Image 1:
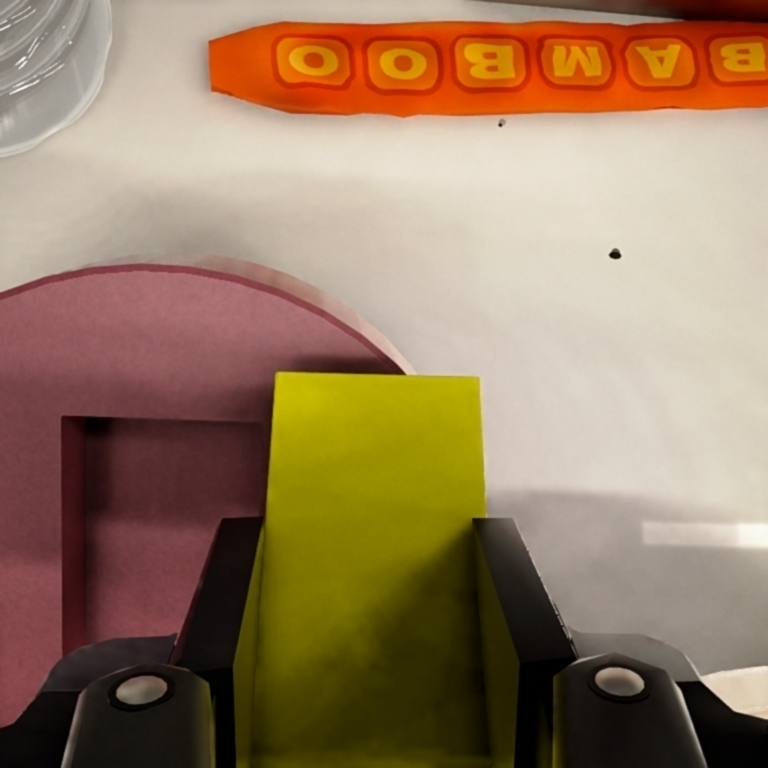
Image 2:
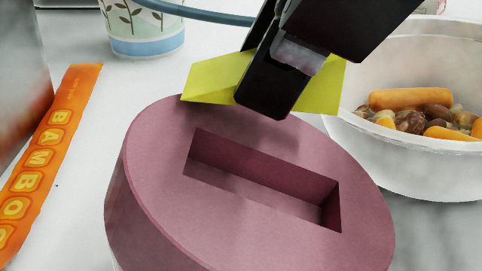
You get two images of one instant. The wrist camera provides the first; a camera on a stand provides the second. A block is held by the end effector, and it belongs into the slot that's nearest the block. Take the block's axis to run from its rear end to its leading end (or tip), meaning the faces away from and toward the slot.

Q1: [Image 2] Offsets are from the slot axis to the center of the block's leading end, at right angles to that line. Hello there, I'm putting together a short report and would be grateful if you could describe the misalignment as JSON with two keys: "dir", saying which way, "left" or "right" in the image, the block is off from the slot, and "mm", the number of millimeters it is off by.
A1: {"dir": "left", "mm": 17.5}

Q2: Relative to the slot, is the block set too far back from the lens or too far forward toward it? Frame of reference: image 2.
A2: Too far back from the lens, 30.0 mm.

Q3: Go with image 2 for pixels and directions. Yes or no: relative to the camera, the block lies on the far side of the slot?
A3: Yes

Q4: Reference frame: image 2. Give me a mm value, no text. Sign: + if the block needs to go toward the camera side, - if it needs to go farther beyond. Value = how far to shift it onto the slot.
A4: 30.0

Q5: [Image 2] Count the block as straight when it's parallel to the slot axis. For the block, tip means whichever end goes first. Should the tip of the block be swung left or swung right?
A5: It should be swung left.

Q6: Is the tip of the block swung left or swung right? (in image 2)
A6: It's swung right.
